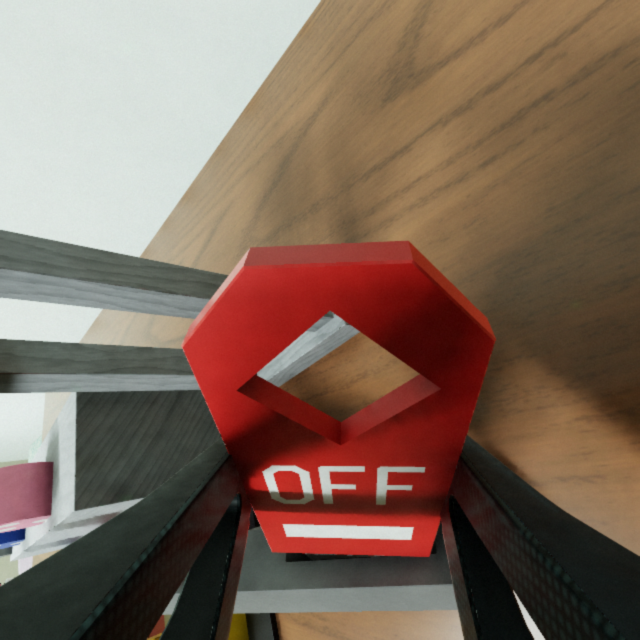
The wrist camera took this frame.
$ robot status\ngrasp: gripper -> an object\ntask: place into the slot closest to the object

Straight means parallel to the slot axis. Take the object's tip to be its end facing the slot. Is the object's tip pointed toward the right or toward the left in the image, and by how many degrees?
Toward the left, 16.0°

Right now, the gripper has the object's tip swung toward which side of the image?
Left

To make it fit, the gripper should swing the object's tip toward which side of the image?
Right

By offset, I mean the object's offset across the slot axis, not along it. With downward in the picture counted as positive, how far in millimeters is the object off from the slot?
+2.3 mm

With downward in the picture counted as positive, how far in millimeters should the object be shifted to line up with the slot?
-2.3 mm
